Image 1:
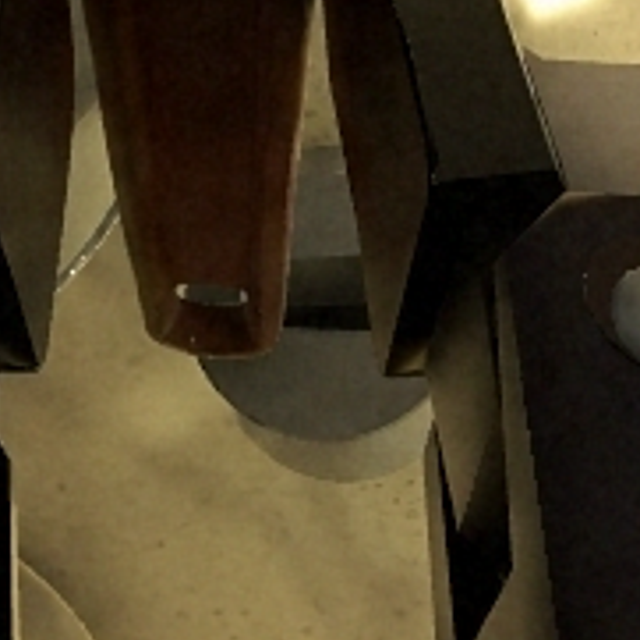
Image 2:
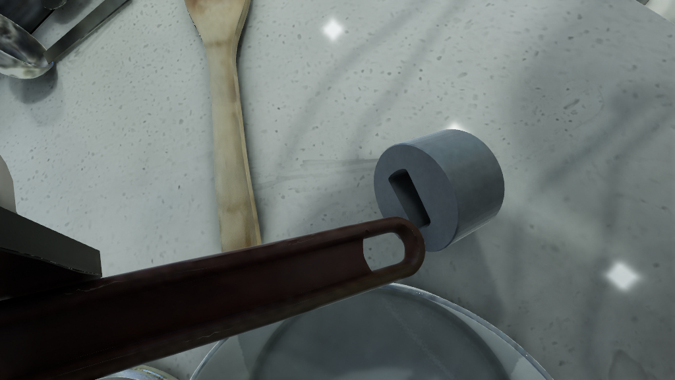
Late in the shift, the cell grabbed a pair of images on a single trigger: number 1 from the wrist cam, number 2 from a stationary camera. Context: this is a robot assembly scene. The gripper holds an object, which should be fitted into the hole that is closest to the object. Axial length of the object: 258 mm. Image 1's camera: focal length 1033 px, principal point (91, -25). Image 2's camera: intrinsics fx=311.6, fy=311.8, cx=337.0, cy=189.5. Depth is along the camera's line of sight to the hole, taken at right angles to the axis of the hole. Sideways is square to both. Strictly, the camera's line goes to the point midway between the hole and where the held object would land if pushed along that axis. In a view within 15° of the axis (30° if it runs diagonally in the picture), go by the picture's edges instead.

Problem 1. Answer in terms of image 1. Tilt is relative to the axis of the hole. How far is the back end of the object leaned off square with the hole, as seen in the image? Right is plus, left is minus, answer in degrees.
10°
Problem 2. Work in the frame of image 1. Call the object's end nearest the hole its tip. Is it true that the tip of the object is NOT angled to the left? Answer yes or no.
no
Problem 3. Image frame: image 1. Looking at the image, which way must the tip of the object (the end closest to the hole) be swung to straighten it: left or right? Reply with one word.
right
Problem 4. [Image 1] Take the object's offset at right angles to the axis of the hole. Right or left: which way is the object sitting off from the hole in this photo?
left
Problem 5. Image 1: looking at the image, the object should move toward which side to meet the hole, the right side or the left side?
the right side
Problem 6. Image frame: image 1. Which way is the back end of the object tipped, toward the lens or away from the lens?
Toward the lens
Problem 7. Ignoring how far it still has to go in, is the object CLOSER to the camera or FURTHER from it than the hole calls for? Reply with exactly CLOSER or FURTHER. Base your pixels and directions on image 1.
CLOSER
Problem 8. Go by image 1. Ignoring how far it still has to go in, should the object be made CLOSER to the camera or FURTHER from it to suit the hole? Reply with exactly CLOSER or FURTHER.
FURTHER
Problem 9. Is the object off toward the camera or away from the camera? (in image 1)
toward the camera
